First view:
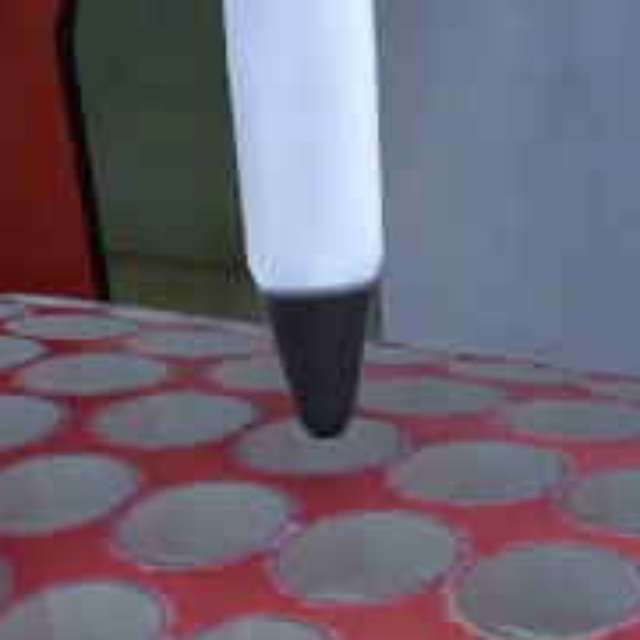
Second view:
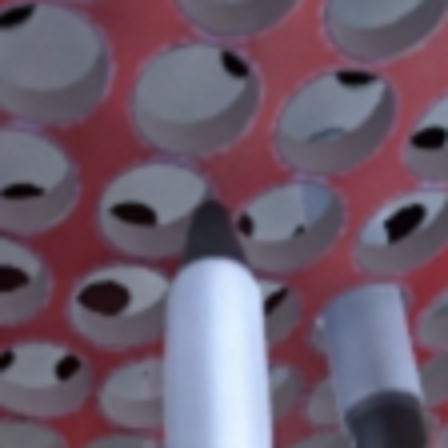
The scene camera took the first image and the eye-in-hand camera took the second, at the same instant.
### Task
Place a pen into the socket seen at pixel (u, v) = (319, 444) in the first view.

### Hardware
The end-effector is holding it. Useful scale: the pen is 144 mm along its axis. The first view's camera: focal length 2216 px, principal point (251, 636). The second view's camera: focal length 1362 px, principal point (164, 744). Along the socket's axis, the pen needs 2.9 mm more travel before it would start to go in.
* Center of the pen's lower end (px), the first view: (327, 435)
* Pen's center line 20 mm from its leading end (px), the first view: (309, 171)
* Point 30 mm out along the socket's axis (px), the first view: (292, 62)
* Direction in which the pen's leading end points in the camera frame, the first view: [0.08, 0.95, 0.30]
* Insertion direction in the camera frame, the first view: [0.08, 0.91, 0.40]
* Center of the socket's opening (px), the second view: (155, 211)
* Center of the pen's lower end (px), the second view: (211, 208)
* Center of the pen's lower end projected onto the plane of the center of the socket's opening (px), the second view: (208, 190)
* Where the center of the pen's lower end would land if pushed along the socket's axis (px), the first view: (329, 470)
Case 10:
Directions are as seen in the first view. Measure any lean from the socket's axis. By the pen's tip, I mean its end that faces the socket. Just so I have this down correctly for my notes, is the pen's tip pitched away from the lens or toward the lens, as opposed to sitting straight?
Toward
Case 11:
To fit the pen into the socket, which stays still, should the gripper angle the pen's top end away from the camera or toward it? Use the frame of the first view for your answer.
Angle the top end 6 degrees toward the camera.
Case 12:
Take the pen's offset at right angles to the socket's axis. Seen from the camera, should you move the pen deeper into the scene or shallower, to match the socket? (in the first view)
Deeper
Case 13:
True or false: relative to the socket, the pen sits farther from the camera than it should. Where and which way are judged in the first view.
False
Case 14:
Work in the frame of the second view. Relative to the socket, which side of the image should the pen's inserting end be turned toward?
Left
